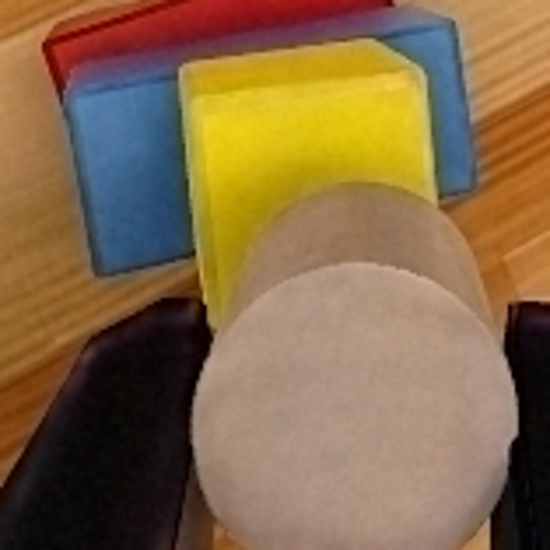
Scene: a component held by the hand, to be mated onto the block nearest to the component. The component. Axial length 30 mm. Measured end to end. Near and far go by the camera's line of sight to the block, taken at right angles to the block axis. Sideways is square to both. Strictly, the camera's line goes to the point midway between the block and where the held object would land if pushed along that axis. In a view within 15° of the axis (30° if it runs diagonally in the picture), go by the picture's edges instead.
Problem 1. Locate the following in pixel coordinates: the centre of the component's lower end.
(359, 302)
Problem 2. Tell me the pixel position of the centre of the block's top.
(321, 198)
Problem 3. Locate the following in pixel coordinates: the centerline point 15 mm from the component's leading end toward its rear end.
(357, 356)
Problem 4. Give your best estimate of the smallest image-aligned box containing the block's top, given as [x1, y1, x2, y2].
[186, 67, 447, 336]
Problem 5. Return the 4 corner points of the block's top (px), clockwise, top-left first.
(186, 101), (428, 67), (447, 288), (209, 336)
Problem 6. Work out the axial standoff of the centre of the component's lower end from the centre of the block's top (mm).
10.6
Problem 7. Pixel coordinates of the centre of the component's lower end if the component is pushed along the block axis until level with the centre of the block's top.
(341, 270)
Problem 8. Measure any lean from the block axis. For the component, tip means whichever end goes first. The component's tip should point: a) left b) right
a
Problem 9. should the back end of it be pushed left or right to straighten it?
right
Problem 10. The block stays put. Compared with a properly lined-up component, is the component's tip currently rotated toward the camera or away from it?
The tip is rotated 7.6° away from the camera.
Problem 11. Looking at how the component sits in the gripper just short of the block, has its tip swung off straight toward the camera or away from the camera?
Its tip has swung 7.6° away from the camera.
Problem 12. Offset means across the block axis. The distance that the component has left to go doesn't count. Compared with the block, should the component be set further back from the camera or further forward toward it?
Further forward
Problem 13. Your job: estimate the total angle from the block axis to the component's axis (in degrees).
12.6
